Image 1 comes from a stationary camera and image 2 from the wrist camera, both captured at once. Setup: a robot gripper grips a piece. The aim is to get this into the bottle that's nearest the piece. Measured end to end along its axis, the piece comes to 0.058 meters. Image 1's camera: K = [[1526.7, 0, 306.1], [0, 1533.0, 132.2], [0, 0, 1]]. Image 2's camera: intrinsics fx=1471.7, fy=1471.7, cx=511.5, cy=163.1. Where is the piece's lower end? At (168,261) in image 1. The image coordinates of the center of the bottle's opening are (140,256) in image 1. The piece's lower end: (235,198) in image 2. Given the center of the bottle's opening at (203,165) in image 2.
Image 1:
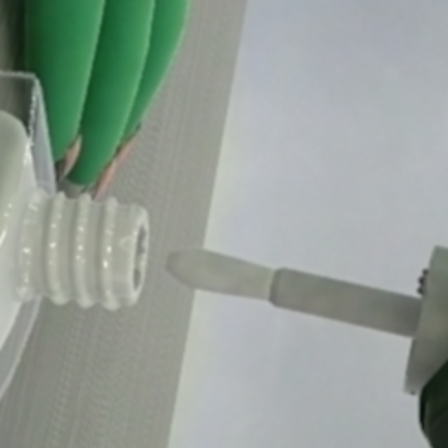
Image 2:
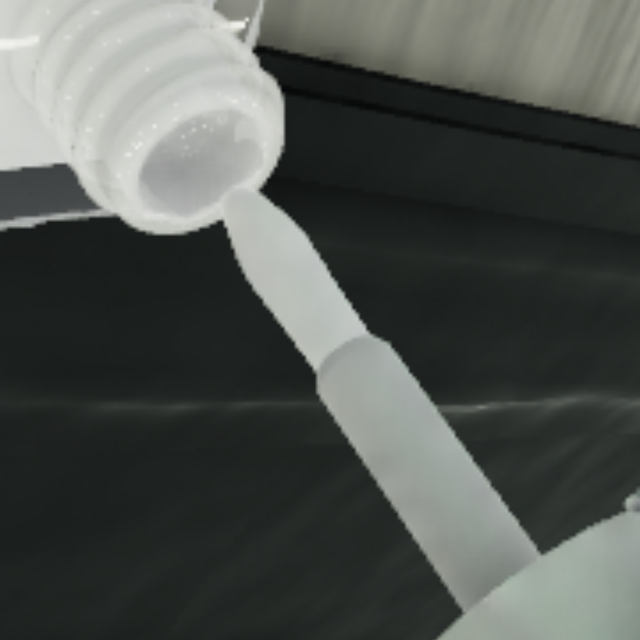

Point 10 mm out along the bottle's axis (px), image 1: (234,266)
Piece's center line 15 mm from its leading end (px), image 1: (305,293)
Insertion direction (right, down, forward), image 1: [-0.99, -0.10, 0.05]
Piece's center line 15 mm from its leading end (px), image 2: (384,413)
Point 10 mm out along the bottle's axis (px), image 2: (293,288)
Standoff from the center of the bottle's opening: 2.9 mm
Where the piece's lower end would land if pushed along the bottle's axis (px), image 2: (210,164)
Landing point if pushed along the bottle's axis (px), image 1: (140,258)

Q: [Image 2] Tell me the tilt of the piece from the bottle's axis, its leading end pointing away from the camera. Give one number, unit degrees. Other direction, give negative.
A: -6

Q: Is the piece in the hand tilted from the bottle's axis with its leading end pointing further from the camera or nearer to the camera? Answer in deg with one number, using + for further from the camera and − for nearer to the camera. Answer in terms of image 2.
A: -6
